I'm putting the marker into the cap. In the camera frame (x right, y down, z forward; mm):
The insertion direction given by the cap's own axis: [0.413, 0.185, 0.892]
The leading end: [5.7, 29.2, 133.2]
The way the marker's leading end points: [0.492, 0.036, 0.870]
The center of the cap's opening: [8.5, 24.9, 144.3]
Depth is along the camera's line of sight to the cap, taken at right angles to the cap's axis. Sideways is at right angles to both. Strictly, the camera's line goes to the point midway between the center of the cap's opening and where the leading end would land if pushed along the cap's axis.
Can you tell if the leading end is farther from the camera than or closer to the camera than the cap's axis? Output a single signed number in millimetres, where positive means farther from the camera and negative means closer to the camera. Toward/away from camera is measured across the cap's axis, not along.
-2
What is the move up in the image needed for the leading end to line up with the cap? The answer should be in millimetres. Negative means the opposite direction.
6
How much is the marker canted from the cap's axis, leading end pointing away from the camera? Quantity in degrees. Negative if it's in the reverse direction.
-5
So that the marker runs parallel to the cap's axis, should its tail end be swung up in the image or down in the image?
Up
